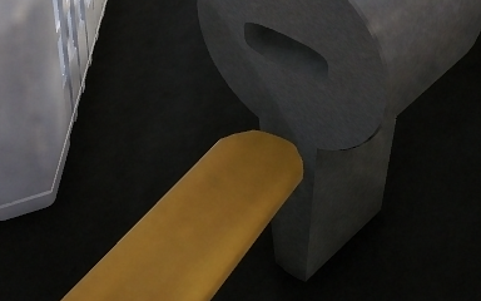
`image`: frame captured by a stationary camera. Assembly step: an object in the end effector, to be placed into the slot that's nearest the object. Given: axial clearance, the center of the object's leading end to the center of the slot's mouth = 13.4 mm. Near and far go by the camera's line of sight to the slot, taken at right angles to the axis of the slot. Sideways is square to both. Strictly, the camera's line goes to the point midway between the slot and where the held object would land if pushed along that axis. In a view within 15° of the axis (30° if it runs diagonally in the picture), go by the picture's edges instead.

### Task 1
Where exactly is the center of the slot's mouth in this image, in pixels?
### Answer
[284, 51]
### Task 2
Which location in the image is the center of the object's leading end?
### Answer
[271, 145]
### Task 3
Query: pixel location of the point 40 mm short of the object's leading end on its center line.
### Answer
[178, 256]
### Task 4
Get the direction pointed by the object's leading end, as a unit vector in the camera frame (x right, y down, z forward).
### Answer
[0.58, -0.52, 0.63]
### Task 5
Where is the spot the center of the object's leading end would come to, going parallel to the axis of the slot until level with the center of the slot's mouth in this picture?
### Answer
[311, 112]
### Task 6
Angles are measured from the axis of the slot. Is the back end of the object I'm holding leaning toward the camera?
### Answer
Yes.
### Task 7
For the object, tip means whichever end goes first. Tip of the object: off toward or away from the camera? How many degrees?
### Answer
Away, 15°
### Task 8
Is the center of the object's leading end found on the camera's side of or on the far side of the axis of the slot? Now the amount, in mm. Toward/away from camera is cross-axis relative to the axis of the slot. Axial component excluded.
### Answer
far side, 6.9 mm
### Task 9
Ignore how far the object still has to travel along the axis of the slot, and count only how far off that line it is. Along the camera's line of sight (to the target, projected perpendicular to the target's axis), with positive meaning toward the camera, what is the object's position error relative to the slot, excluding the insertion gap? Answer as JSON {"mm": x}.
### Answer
{"mm": -6.9}
